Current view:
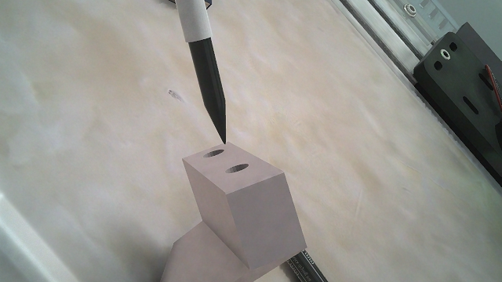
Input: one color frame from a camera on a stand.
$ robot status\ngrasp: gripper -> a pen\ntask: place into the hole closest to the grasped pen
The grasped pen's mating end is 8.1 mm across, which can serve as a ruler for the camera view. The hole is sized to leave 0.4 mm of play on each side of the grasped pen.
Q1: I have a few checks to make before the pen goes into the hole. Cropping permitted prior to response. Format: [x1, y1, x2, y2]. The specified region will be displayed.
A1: [160, 60, 290, 190]
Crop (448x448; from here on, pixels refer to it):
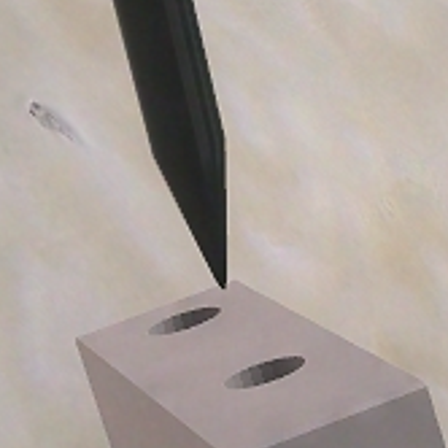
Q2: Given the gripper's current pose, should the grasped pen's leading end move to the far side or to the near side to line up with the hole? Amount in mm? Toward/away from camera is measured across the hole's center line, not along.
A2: 9.3 mm to the near side
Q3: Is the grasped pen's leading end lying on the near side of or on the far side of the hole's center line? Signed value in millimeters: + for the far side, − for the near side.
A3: 9.3
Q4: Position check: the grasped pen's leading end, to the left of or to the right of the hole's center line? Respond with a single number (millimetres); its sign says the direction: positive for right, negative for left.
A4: -1.4
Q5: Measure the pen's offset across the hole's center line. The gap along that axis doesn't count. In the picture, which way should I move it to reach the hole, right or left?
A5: right
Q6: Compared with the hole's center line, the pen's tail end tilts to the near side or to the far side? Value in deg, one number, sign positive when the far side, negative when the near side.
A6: -2
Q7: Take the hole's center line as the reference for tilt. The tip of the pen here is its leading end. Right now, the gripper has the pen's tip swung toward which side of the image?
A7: Left
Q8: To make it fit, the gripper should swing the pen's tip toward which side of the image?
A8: Right
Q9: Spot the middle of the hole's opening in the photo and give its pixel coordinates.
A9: x=264, y=372
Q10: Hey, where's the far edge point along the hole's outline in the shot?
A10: x=261, y=363
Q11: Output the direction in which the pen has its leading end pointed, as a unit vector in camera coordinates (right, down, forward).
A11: [0.22, 0.94, 0.24]
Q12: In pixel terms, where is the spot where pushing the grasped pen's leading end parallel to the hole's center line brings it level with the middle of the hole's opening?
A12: x=245, y=356
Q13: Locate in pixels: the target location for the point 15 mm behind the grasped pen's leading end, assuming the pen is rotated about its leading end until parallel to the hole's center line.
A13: x=181, y=158
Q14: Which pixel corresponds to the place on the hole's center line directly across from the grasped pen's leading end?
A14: x=242, y=303
